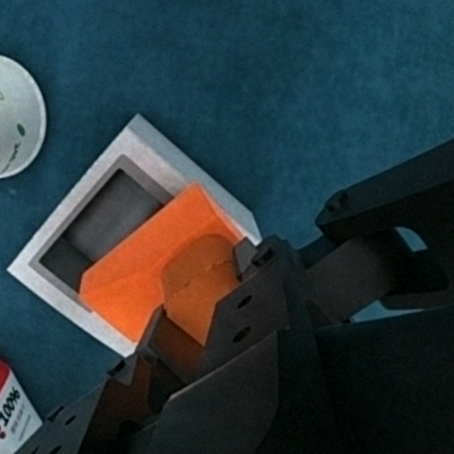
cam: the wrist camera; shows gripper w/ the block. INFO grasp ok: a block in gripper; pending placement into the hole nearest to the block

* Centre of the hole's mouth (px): (104, 242)
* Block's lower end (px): (161, 255)
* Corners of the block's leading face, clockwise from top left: (81, 274), (195, 180), (242, 233), (132, 319)
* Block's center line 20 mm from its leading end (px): (166, 279)
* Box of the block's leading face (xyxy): [81, 180, 242, 319]
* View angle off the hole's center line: 30°
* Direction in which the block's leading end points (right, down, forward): [-0.15, -0.18, 0.97]
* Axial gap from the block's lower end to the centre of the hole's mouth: 14.8 mm
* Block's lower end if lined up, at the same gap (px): (97, 257)
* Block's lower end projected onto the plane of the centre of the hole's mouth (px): (163, 240)

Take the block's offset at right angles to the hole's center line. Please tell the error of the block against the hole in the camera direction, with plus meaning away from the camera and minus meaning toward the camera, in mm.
-10.0 mm

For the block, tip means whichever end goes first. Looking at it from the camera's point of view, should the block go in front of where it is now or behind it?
behind

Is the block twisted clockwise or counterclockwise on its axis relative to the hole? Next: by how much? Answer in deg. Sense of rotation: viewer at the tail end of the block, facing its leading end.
8° clockwise

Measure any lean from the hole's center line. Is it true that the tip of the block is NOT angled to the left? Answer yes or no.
no

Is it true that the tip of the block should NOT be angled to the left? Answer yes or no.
yes

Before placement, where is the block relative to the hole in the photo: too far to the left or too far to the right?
It's too far to the right.

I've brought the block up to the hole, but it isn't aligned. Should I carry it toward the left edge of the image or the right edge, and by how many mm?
The left edge, 26.3 mm

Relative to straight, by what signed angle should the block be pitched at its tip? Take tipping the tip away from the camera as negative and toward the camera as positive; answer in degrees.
+4°

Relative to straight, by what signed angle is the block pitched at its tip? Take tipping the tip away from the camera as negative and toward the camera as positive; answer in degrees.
-4°
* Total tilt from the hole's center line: 9°
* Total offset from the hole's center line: 28.1 mm
